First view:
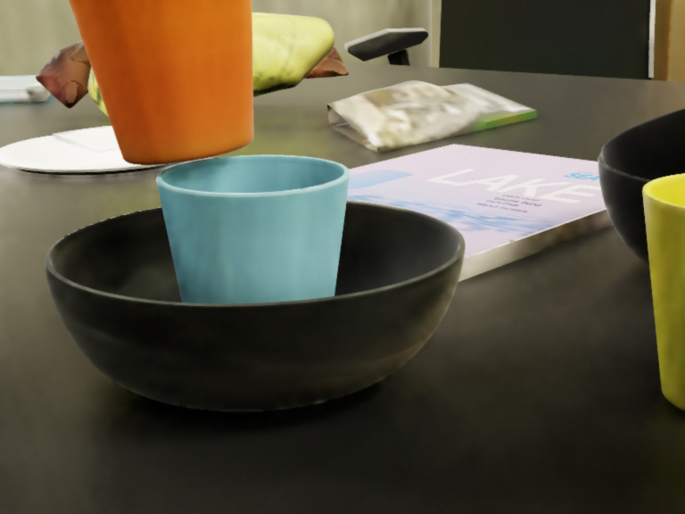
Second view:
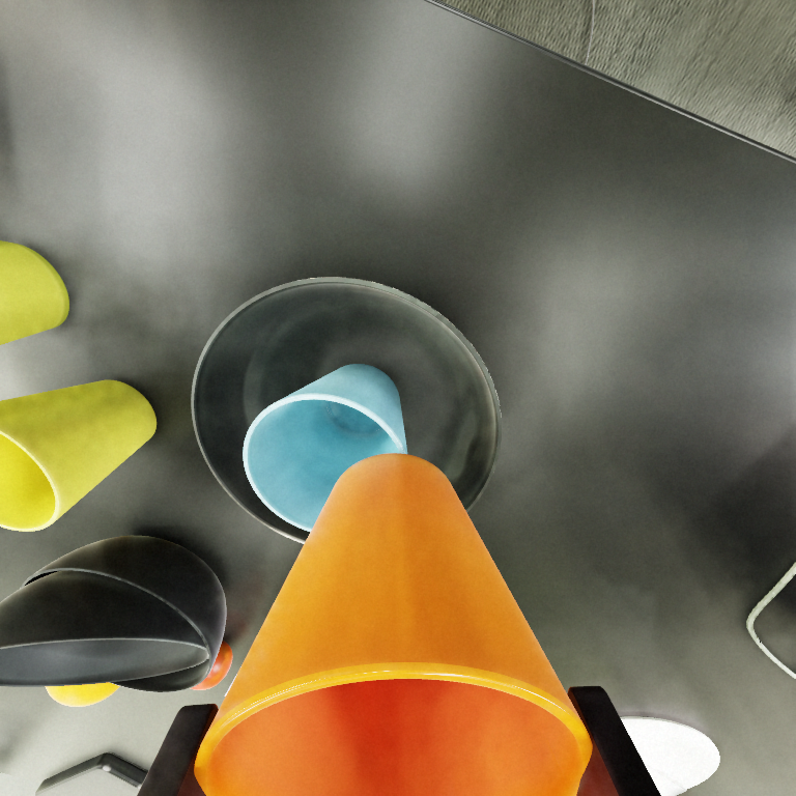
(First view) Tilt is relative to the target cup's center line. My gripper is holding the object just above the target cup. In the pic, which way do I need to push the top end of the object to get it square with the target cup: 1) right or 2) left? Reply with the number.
1

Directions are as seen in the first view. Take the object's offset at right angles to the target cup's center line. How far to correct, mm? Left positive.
-25.8 mm

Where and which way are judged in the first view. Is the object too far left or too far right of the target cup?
left

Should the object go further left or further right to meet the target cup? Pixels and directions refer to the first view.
right

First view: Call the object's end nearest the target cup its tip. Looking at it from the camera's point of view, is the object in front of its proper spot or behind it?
behind

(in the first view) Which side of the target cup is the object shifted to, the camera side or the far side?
The far side, 21.4 mm.
